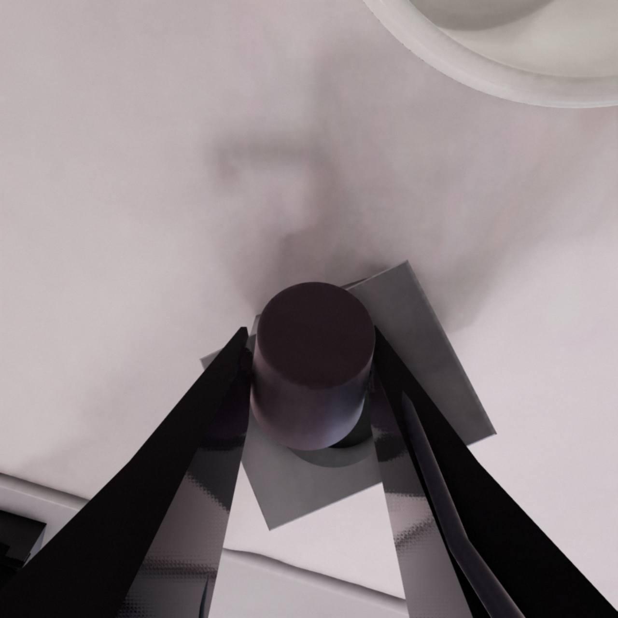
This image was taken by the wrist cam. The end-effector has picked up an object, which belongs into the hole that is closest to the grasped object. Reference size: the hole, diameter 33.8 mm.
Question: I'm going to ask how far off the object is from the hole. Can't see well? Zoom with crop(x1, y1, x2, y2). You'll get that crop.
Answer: crop(170, 220, 450, 500)
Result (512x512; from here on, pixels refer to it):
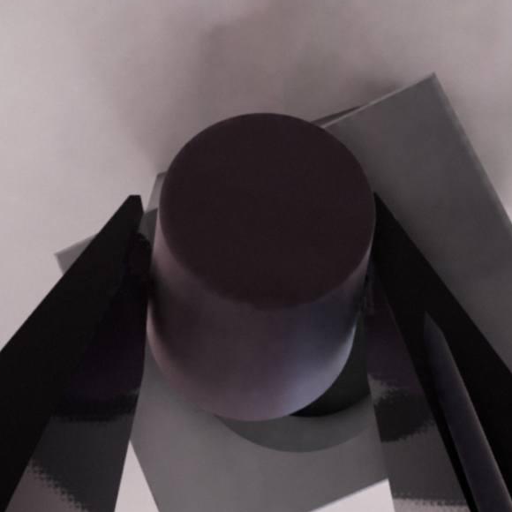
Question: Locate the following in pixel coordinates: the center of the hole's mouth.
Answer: (293, 334)
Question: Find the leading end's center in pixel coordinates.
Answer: (251, 311)
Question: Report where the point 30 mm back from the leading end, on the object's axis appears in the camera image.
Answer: (265, 221)
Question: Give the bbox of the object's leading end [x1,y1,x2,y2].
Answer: [146, 217, 355, 420]
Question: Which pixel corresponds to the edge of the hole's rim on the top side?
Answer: (292, 220)
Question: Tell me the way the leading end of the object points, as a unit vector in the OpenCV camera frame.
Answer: [-0.05, 0.49, 0.87]
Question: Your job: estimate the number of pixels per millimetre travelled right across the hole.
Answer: 6.7
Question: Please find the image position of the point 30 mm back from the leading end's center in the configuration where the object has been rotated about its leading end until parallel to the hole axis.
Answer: (206, 342)
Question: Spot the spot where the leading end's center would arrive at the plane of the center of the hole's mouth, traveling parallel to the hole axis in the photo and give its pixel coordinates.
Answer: (258, 306)
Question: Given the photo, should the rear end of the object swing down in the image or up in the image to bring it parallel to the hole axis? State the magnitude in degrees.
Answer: Down, 24 deg
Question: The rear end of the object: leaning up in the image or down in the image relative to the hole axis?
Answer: Up
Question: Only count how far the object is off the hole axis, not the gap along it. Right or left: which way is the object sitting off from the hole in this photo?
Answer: left
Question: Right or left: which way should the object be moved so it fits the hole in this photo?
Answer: right
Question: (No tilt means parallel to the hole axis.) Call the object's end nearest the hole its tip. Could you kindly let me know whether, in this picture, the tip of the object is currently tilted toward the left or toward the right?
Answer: The tip is tilted toward the left.
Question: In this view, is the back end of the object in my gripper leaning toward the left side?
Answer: No
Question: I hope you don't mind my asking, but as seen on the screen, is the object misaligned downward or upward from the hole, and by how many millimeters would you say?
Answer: Upward, 4.0 mm
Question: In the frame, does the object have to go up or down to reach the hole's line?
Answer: It has to go down in the frame.
